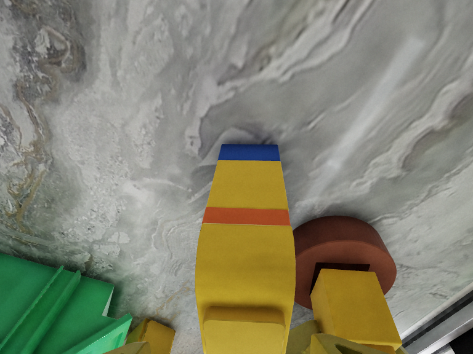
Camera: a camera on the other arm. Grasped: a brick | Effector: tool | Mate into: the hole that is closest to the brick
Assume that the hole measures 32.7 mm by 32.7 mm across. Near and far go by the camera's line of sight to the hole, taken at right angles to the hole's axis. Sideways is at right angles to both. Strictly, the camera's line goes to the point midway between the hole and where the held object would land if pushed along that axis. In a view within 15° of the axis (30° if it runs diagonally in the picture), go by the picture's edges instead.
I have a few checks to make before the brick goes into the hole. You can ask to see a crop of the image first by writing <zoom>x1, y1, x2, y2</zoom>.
<zoom>260, 214, 400, 354</zoom>
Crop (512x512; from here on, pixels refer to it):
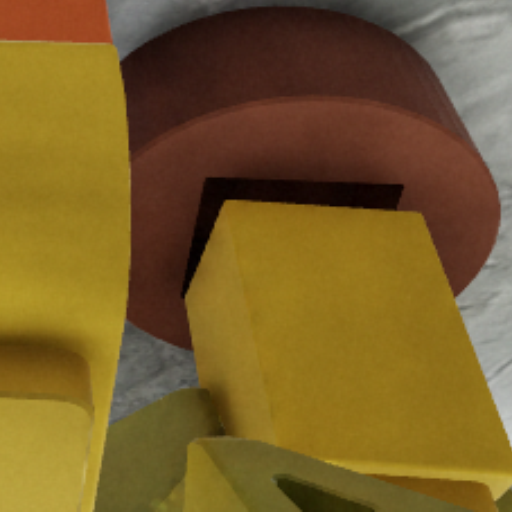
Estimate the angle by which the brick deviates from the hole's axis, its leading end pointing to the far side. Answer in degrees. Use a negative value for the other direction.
-7
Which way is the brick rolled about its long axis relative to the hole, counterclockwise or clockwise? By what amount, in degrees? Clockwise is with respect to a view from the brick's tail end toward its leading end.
3 deg clockwise
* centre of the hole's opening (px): (286, 244)
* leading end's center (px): (296, 257)
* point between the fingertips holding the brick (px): (326, 406)
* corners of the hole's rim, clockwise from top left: (205, 176), (405, 184), (361, 306), (180, 298)
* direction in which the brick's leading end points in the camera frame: [0.05, -0.62, 0.78]
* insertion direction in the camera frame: [0.06, -0.52, 0.85]
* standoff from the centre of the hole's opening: 4.2 mm
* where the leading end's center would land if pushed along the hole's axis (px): (290, 237)
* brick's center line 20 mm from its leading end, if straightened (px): (331, 369)
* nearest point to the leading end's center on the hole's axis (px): (292, 265)
